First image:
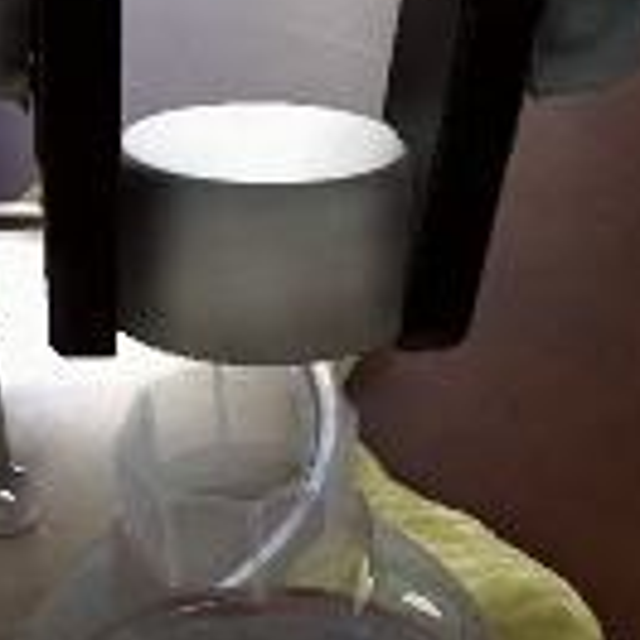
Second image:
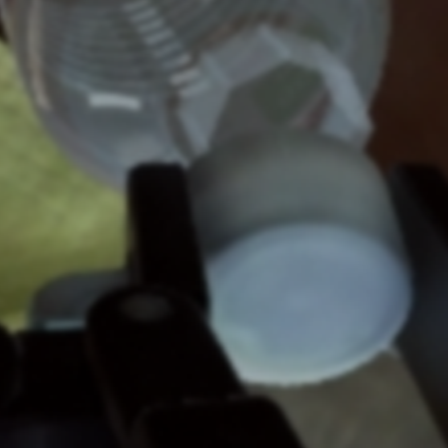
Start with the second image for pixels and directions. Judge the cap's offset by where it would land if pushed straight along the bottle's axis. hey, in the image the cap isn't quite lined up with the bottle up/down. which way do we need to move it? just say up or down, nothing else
up
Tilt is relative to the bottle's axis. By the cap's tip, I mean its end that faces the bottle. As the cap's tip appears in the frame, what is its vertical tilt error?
Tip tilted up
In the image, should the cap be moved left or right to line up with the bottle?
Right
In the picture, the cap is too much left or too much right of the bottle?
Too much left
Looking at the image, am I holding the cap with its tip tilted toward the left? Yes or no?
No
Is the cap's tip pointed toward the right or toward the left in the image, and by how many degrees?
Toward the right, 7°
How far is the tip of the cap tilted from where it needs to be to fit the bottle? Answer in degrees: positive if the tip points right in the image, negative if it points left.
+7°
